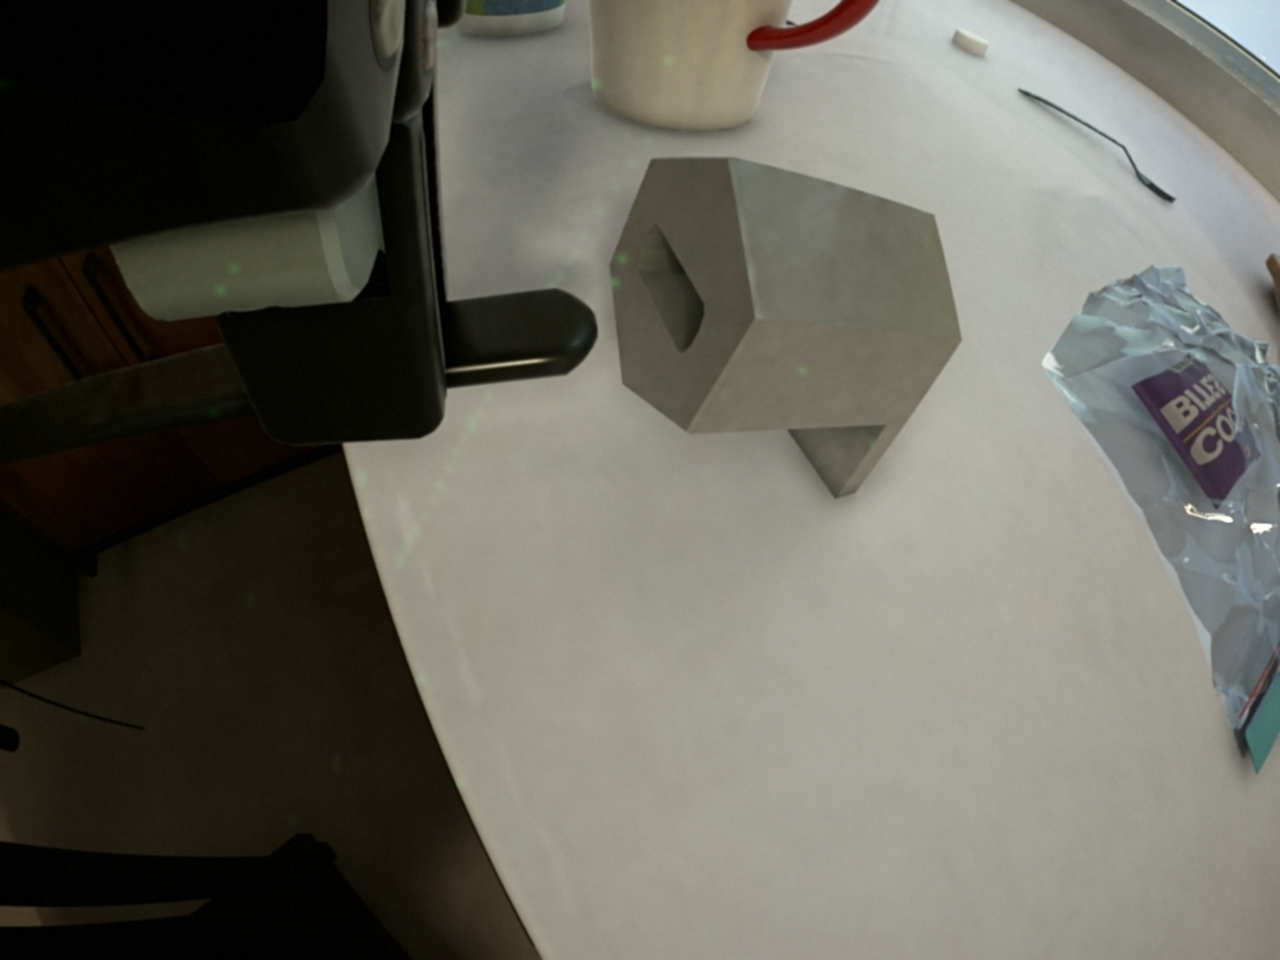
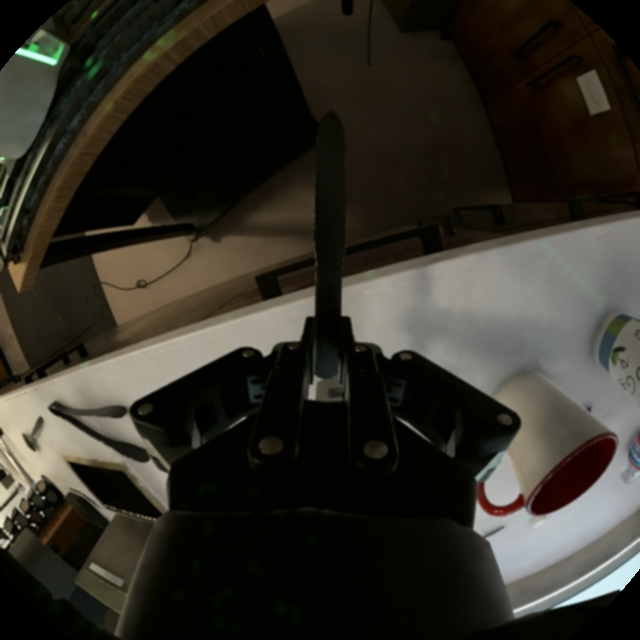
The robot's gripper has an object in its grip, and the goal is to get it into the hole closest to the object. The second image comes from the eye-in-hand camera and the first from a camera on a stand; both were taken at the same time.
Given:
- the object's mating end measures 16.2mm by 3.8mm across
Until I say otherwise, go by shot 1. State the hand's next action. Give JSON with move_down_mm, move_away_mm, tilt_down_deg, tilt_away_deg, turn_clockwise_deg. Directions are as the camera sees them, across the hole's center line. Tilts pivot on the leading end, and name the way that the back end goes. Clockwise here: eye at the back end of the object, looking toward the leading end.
{"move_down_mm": -5.7, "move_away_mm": 7.1, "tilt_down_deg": -7, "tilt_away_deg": -19, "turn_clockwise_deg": 11}

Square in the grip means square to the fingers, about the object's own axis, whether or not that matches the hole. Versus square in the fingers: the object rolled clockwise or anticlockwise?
anticlockwise

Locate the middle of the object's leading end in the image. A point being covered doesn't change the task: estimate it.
(596, 325)

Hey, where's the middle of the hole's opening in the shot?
(667, 285)

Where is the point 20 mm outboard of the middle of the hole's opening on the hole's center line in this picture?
(529, 278)

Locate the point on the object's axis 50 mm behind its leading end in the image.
(223, 378)

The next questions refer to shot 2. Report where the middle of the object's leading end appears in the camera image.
(326, 379)

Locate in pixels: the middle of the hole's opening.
(343, 391)

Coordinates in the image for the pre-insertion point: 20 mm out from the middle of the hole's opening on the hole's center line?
(339, 369)

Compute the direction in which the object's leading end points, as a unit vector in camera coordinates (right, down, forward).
[-0.02, 0.96, 0.29]

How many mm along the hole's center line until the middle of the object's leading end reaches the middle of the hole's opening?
13.4 mm

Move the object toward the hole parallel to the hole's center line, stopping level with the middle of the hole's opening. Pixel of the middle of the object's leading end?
(329, 393)

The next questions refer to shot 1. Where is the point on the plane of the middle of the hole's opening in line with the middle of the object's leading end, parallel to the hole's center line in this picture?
(691, 328)
